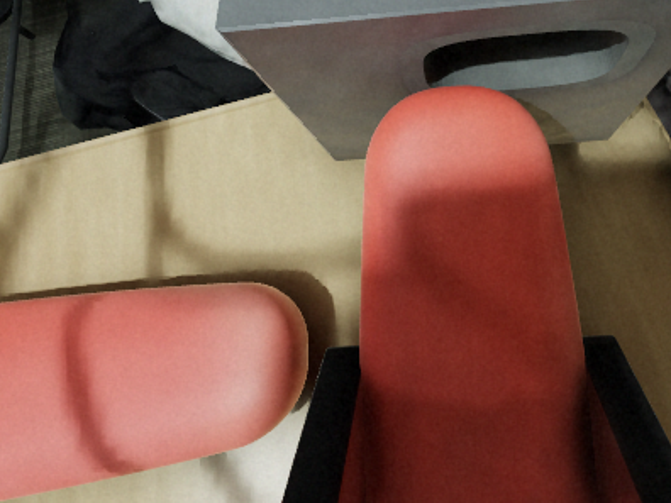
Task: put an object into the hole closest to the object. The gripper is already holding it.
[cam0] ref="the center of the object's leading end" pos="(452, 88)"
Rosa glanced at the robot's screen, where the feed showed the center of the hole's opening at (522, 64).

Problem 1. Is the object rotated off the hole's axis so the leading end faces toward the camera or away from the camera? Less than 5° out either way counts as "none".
toward
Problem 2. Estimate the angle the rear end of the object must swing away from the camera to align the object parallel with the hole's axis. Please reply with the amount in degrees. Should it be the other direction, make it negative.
-18
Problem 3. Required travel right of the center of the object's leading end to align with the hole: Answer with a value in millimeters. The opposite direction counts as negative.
13.8
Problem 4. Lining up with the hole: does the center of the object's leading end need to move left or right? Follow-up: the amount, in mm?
right, 13.8 mm
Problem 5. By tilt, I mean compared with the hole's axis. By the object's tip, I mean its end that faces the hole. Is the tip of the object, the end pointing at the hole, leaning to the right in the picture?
Yes
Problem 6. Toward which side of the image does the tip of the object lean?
Right
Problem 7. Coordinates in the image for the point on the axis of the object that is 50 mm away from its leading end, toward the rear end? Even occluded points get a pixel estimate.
(470, 362)
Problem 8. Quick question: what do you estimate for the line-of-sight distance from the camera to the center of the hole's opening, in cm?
9.4 cm
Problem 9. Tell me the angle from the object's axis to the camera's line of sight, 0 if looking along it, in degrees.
83°
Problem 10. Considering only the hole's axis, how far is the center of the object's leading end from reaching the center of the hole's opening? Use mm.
3.8 mm
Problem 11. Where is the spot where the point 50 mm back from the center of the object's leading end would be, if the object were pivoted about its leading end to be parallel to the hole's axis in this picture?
(479, 392)
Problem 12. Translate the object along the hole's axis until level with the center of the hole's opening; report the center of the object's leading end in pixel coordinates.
(450, 70)
